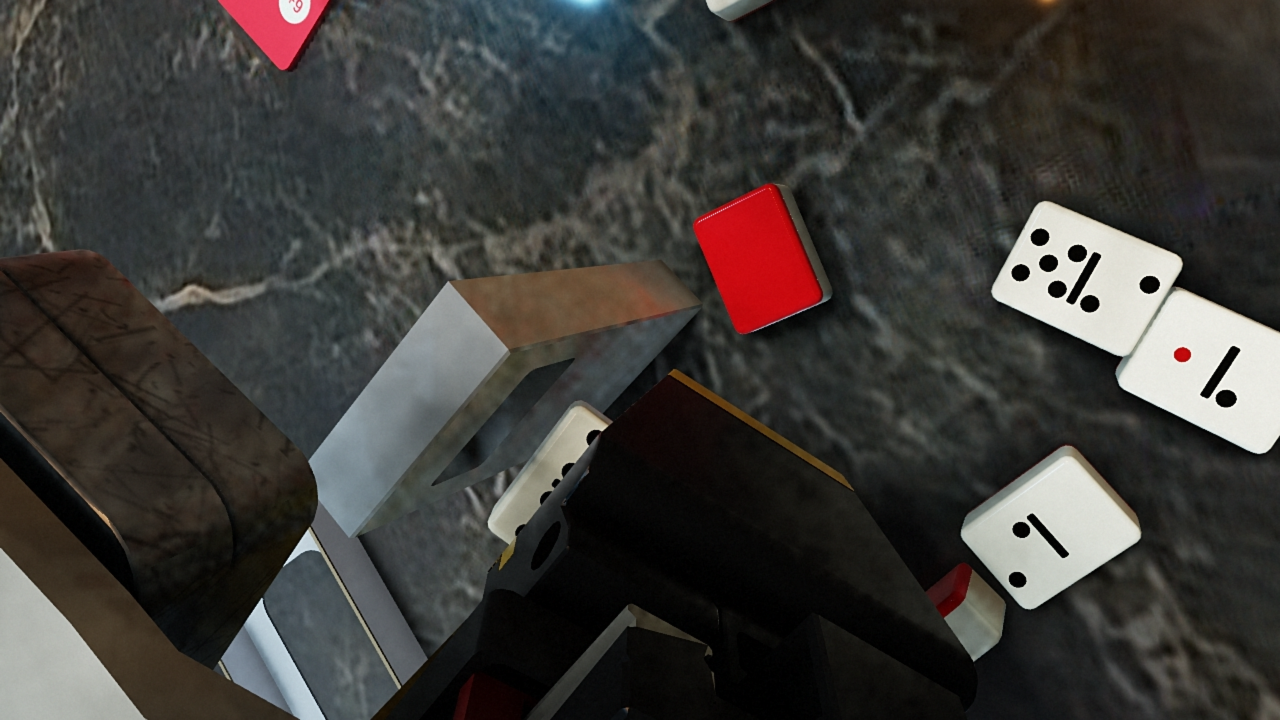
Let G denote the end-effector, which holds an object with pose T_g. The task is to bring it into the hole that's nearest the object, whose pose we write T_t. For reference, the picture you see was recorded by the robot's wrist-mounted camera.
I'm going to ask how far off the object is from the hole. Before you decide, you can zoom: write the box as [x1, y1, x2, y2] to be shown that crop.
[330, 210, 670, 550]
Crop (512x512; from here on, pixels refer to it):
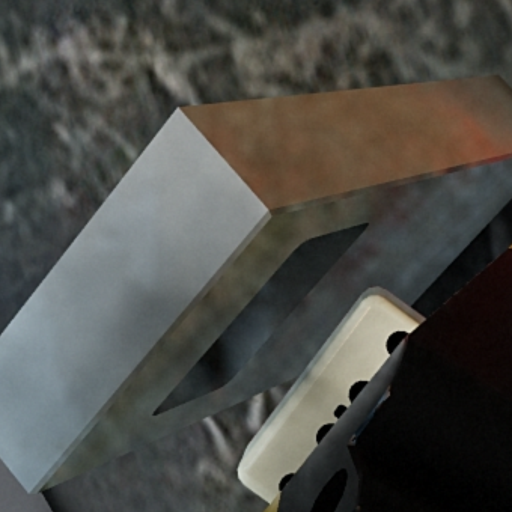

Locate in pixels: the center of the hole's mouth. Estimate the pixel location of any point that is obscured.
x=261, y=319

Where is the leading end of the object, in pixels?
x=303, y=373

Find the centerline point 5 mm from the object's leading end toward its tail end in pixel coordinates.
x=335, y=397

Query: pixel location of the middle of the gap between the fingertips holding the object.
x=432, y=442

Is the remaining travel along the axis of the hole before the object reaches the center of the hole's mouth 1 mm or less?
no

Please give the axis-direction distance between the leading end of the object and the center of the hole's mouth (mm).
9.0 mm

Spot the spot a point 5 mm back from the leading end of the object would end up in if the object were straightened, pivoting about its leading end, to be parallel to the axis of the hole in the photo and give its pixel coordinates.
x=328, y=403

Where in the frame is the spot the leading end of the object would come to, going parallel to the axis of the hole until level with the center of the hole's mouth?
x=258, y=321

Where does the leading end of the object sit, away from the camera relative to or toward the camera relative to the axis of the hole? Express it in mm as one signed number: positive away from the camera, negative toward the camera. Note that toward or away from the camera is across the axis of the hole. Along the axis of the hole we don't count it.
0.0

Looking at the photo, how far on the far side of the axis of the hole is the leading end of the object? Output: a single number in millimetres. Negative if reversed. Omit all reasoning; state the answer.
0.0

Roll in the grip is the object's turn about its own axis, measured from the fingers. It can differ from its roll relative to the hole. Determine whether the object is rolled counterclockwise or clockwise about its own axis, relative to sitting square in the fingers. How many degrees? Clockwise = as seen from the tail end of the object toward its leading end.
clockwise, 22°

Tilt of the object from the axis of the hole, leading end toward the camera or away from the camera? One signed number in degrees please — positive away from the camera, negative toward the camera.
-14

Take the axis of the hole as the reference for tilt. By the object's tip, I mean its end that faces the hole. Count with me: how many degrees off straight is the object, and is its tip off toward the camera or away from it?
14 degrees, toward the camera.

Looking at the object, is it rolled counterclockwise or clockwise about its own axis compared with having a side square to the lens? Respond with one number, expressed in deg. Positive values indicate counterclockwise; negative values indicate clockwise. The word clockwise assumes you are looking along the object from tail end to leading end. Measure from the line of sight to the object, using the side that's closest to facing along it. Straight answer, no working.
9

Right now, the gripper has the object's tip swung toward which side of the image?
Left

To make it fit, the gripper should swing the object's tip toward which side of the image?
Right

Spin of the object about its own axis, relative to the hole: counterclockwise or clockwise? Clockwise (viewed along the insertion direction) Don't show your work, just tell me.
clockwise
